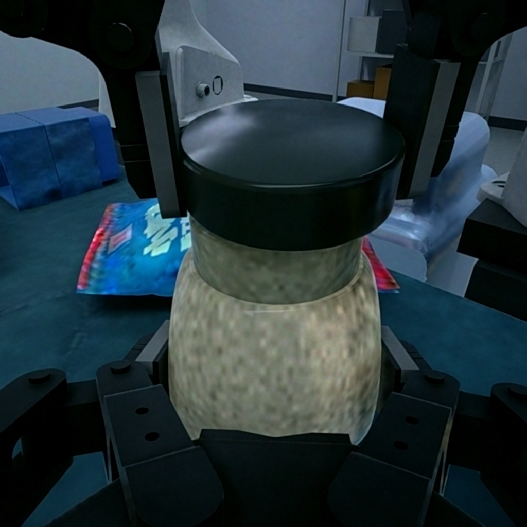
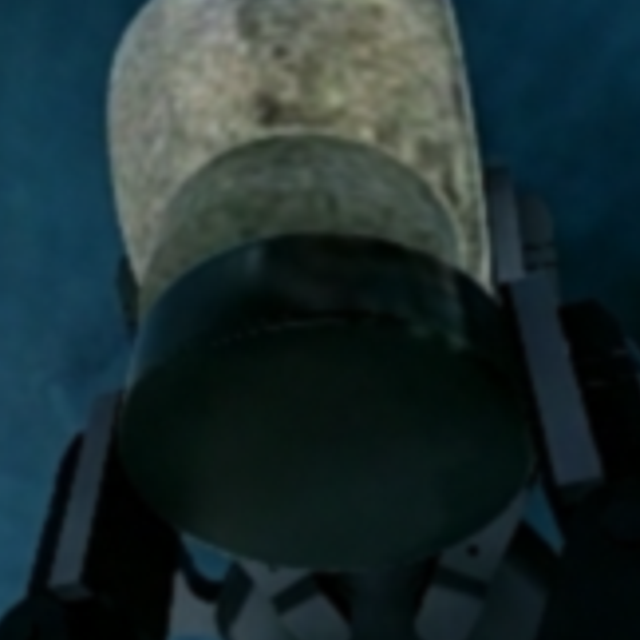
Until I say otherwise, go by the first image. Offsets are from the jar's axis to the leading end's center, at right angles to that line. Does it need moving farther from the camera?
Yes.

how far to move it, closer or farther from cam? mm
farther, 3.6 mm

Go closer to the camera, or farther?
Farther.

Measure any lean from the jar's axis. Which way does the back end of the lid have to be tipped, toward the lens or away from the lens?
Away from the lens

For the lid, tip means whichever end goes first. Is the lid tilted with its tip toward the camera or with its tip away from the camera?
It's tilted 7° with its tip away from the camera.

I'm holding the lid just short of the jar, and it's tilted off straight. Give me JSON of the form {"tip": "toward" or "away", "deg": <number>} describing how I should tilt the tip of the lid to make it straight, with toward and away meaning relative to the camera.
{"tip": "toward", "deg": 7}

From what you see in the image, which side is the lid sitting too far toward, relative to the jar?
The right
